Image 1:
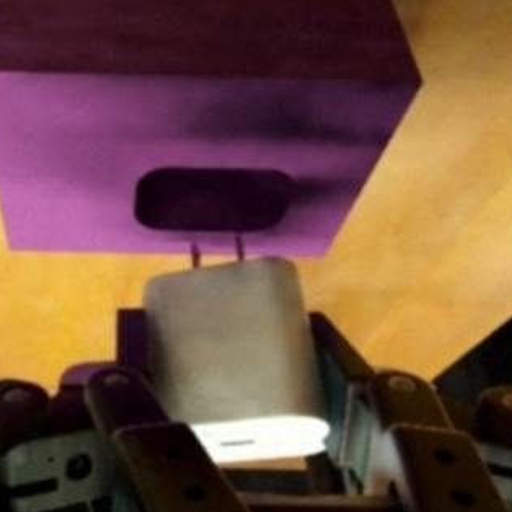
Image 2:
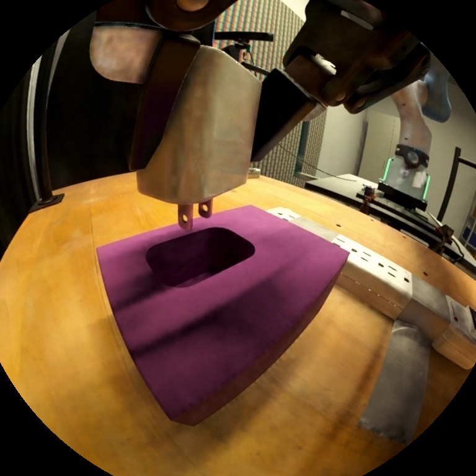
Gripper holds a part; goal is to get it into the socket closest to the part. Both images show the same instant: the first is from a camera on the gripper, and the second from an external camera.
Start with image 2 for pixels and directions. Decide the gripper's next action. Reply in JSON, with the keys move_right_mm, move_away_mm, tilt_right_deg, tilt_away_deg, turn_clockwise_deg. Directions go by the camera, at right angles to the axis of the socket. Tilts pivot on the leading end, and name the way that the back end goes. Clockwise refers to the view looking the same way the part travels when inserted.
{"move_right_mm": 2.4, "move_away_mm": -2.1, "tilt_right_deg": -1, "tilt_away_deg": 2, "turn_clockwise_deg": 20}
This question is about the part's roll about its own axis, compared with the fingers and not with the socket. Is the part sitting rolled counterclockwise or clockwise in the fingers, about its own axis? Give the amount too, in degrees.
counterclockwise, 20.3°
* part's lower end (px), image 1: (216, 242)
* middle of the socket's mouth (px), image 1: (212, 202)
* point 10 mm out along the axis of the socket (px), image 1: (214, 230)
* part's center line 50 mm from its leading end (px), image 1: (234, 411)
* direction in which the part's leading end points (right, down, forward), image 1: [0.02, -0.81, 0.59]
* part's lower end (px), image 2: (195, 222)
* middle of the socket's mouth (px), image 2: (201, 250)
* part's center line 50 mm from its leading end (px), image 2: (206, 90)
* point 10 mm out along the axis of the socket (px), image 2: (201, 229)
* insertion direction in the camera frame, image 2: [-0.10, 0.86, 0.50]
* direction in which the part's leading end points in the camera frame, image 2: [-0.13, 0.85, 0.52]
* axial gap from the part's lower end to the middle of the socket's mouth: 12.2 mm
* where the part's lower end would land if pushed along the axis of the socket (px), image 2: (195, 247)
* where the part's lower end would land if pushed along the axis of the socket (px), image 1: (213, 208)
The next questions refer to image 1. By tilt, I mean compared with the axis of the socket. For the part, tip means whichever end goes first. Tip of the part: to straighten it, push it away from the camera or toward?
Toward
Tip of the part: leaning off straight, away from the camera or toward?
Away
